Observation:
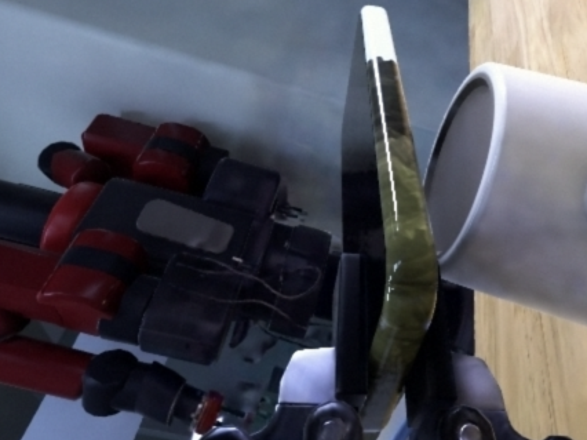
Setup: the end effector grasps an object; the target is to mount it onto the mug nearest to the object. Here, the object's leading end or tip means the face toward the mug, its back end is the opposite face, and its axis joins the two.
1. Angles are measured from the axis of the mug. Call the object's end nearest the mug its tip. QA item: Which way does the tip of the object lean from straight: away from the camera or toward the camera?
The tip leans 2.1° away from the camera.
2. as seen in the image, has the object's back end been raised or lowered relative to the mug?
it's been lowered.
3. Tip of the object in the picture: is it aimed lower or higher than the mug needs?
higher
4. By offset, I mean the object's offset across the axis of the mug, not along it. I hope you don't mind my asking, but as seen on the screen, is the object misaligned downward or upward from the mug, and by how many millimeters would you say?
Downward, 9.1 mm
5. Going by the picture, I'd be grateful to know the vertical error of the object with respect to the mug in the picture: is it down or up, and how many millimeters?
Down, 9.1 mm
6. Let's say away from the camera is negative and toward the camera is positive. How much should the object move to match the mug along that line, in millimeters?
+24.1 mm
